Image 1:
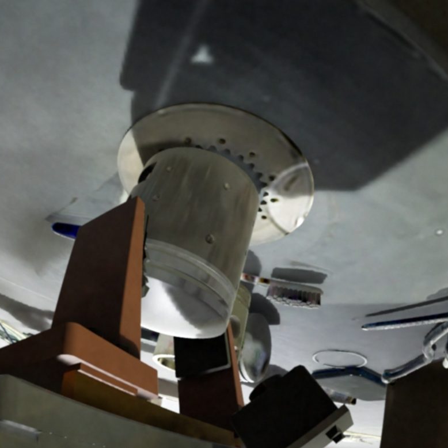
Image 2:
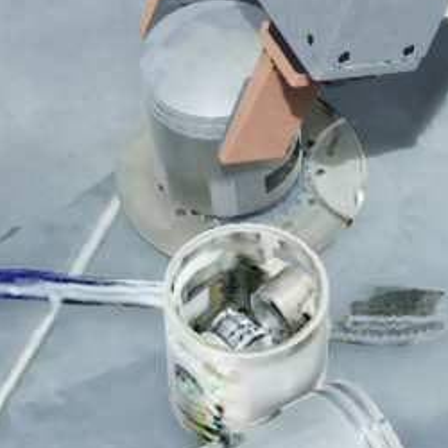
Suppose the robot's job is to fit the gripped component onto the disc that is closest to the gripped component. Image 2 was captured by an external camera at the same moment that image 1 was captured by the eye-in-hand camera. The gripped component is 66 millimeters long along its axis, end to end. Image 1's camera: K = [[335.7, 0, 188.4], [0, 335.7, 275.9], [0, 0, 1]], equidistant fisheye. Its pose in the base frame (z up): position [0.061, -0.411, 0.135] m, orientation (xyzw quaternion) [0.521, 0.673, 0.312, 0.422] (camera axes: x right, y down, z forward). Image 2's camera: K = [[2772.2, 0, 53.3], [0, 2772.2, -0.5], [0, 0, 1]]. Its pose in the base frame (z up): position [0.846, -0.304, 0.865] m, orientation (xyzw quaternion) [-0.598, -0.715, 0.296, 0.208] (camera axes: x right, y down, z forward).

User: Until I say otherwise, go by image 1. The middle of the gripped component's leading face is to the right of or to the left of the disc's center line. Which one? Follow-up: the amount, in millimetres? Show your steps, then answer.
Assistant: Leading end at [199, 193], disc at [211, 189]
Gap along the axis ≈ 6.2 mm
Pushed straight on, it lands at [202, 184]
Its miss has a component of 10.7 px to the left
Scale that way ≈ 2.08 px/mm
Offset = 10.7 / 2.08 = 5.1 mm
Answer: 5.1 mm left

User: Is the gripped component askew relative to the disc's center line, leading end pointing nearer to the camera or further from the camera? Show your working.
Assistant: If it were straight, the gripped component would be seen about 49° from end-on
It's seen about 51° from end-on
Its rear end leans 51 - 49 = 2° further from the camera, so its leading end points nearer to the camera
Answer: nearer

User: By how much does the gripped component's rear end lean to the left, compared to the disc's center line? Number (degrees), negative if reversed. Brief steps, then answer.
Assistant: Leading end at [199, 193]
50 mm back along its center line: [163, 286]
If it were straight, that would be at [170, 286]
The difference has a component of 7.0 px to the left
At about 2.53 px/mm, that's 7.0 / 2.53 = 2.8 mm
Its rear end leans asin(2.8 / 50) = 3° that way, so its leading end points to the right
Answer: +3
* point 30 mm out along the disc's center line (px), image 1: [197, 238]
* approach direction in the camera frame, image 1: [0.24, -0.86, 0.45]
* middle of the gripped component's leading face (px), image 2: [227, 157]
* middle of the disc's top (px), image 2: [240, 171]
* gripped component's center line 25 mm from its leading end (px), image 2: [223, 116]
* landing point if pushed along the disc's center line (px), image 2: [227, 167]

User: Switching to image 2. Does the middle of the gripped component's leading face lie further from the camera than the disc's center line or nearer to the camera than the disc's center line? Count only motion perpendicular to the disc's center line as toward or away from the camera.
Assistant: further

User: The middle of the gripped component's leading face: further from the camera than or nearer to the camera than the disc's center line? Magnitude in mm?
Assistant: 2.3 mm further

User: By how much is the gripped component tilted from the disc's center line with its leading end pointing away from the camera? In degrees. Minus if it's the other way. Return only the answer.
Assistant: +1

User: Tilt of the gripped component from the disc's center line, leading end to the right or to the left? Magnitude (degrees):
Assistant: 3 degrees right

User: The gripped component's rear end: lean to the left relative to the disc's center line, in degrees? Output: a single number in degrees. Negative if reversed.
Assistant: +3
